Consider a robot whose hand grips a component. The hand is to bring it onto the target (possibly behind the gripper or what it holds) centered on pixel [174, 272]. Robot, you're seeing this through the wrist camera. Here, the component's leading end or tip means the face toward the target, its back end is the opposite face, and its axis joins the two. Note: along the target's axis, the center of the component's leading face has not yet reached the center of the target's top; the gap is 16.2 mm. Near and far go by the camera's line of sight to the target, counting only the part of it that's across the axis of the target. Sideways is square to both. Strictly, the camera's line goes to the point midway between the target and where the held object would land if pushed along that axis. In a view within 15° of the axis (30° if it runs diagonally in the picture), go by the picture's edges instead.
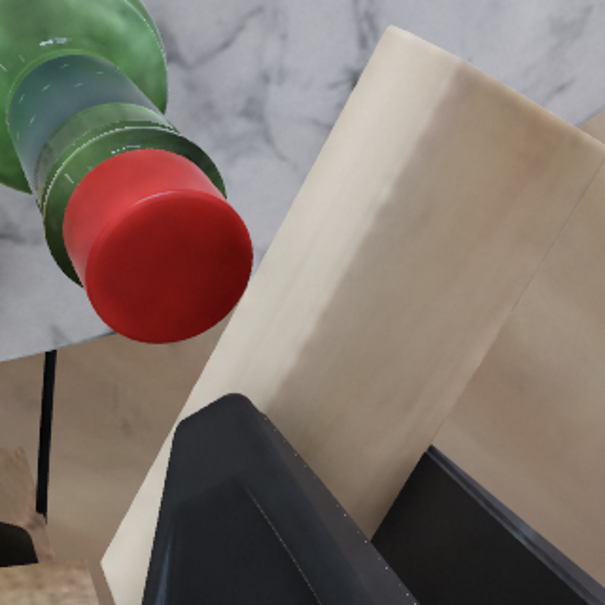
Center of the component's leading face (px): (313, 339)
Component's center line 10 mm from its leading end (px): (349, 381)
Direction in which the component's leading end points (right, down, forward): [-0.43, -0.46, 0.78]
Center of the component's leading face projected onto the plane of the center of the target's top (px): (266, 280)
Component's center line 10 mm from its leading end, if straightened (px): (348, 382)
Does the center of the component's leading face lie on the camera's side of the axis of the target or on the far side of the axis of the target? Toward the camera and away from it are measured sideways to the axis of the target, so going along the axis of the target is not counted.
Far side
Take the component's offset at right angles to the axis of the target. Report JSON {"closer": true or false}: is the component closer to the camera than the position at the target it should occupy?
{"closer": false}
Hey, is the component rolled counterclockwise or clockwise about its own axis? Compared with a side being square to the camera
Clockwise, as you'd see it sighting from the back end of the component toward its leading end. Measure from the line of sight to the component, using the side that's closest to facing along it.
Counterclockwise
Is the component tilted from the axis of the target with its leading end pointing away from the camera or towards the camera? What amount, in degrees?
0°
